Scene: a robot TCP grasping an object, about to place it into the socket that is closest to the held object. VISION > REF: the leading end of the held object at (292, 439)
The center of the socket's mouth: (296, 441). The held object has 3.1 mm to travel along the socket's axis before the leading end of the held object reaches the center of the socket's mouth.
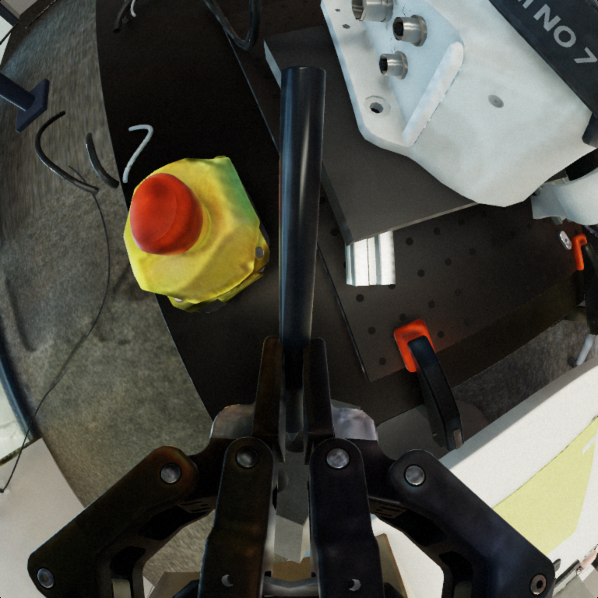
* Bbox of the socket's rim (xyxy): [281, 430, 312, 452]
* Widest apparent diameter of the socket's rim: 31 px
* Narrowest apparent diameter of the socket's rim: 22 px
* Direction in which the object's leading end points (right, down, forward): [-0.03, 0.84, 0.55]
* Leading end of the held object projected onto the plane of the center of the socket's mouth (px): (292, 443)

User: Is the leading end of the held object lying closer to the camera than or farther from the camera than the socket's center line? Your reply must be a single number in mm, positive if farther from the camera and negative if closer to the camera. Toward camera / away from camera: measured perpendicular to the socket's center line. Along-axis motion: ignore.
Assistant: -1.8

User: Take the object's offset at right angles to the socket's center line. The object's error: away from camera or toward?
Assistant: Toward the camera.

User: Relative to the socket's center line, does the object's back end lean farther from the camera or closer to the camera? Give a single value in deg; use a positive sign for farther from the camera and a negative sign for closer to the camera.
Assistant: -12

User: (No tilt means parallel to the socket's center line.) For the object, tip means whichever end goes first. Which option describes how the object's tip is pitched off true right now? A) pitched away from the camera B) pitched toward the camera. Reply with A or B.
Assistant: A

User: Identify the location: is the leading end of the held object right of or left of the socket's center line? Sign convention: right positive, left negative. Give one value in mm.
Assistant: -2.4

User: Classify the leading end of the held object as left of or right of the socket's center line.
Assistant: Left

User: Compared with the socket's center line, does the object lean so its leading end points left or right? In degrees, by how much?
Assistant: Left, 1 degree
